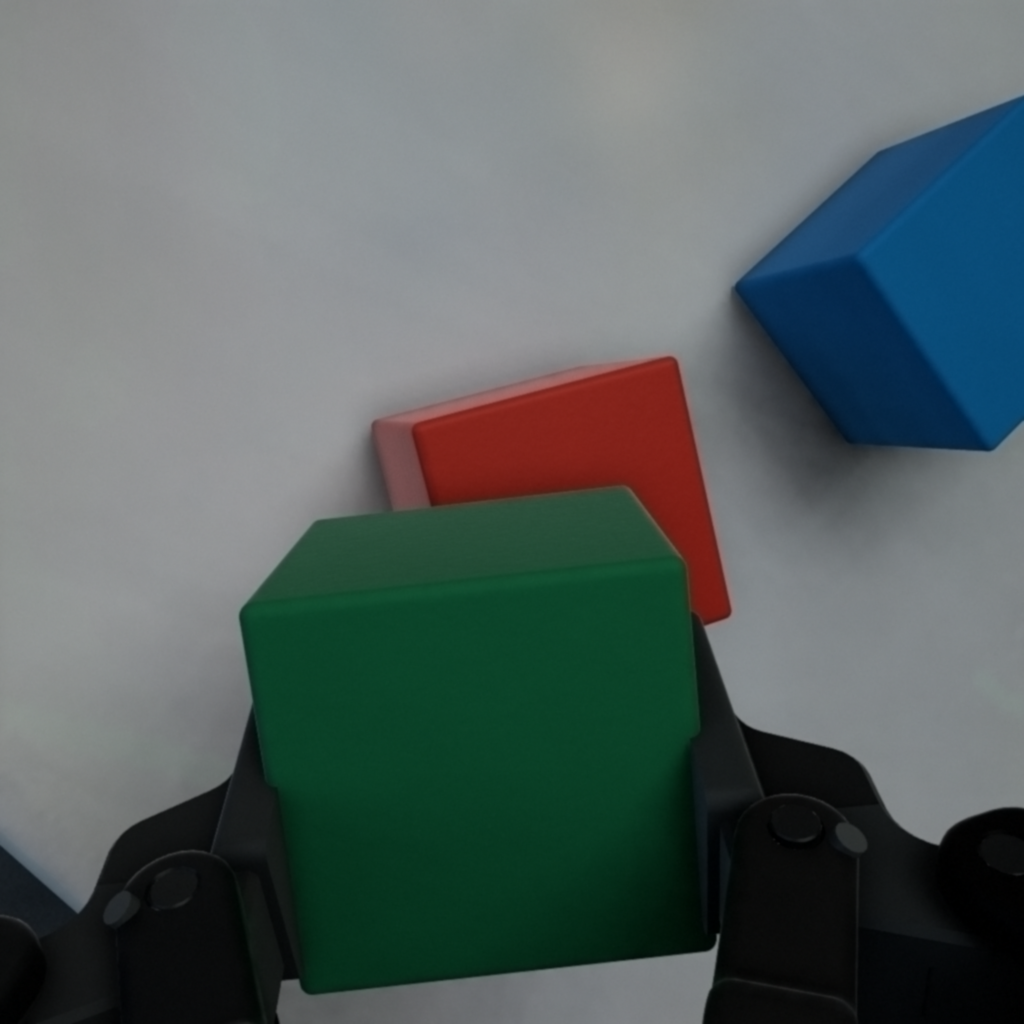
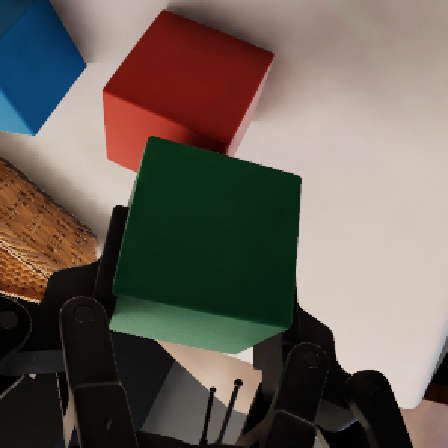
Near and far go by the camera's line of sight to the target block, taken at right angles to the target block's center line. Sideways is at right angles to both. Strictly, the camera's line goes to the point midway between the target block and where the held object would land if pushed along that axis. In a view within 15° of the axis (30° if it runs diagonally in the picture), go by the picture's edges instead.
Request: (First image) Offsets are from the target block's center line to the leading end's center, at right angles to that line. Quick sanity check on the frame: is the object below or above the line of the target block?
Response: Below
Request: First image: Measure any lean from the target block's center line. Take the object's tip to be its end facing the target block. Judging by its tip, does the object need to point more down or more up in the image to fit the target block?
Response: down
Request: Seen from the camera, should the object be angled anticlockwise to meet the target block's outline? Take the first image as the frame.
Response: Yes
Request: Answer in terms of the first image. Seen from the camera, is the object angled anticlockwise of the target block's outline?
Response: No
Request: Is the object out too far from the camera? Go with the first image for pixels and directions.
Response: No
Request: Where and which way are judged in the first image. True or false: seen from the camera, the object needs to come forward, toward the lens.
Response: False
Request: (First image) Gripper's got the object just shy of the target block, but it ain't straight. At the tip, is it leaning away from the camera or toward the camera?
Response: Away
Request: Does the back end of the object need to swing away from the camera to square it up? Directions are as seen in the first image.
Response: Yes
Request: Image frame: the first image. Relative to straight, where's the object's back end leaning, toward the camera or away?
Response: It's leaning toward the camera.
